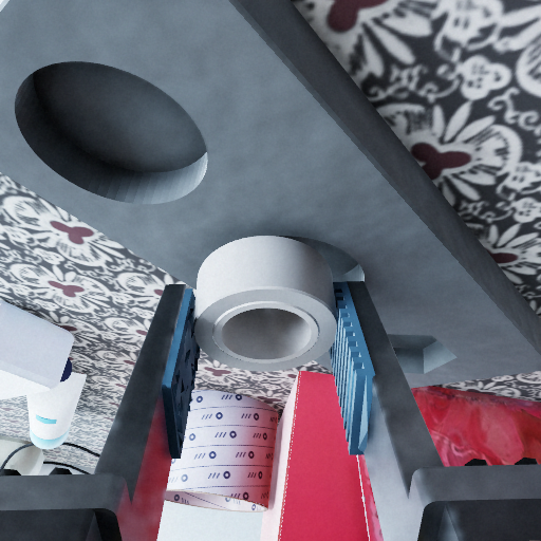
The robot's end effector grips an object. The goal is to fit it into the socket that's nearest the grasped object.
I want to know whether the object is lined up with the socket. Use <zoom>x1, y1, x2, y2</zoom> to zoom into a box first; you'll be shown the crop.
<zoom>100, 110, 410, 420</zoom>
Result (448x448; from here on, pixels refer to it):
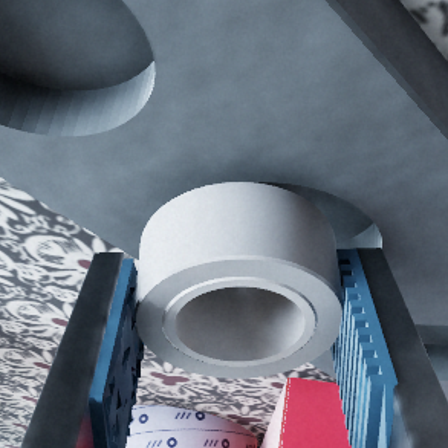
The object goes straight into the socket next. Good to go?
Not yet. Swing the object's rear end 7 deg to the left and 11 deg further from the camera, pivoting on its leading end. Move the object 8 mm to the right and 6 mm further from the camera. Then slide it straight in.
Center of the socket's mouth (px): (279, 241)
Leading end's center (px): (238, 250)
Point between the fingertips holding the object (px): (239, 302)
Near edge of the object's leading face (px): (242, 180)
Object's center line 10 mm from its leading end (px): (239, 289)
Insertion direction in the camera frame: [0.12, -0.85, 0.52]
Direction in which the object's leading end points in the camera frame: [-0.02, -0.74, 0.67]
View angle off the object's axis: 49 deg
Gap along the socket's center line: 7 mm
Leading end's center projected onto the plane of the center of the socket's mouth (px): (242, 222)
